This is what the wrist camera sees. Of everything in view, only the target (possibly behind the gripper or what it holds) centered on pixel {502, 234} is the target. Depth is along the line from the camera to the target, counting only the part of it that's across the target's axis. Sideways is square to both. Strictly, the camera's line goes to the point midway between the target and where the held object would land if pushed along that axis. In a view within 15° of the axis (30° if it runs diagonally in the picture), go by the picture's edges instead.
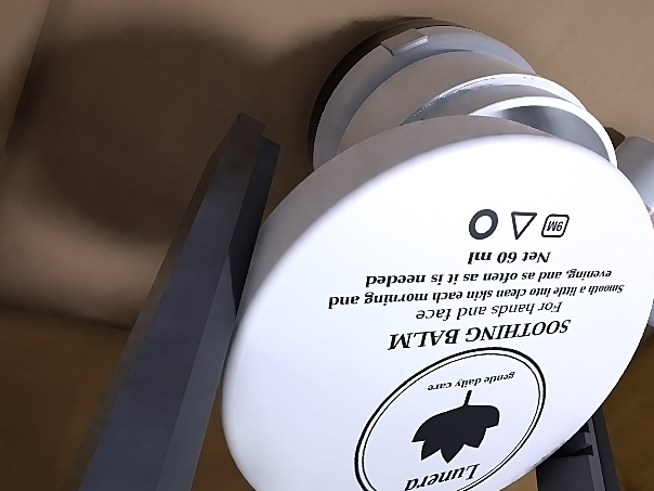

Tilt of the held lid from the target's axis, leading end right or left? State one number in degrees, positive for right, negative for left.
-6
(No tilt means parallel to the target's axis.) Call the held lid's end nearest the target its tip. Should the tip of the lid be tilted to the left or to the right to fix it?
The tip should be tilted to the right.
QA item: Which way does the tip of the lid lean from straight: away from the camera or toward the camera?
The tip leans 5° away from the camera.
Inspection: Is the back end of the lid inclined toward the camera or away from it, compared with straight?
The back end is inclined 5° toward the camera.
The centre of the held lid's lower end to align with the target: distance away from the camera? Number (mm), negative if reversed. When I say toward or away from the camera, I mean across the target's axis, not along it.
17.8
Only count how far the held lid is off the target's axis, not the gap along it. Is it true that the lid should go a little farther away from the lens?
Yes
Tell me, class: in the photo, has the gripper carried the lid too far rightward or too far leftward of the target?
It has carried it too far leftward.
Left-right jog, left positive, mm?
-20.2 mm
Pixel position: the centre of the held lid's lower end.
[441, 323]
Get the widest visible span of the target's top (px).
282 px
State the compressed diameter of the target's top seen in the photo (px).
196 px
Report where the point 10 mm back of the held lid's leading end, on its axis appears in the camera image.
[469, 361]
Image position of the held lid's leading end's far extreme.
[522, 406]
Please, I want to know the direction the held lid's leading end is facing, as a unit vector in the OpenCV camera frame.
[-0.37, -0.44, 0.82]
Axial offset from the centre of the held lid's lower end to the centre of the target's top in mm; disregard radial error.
25.3 mm
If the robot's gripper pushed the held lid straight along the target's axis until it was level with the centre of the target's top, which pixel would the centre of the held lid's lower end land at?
[395, 242]
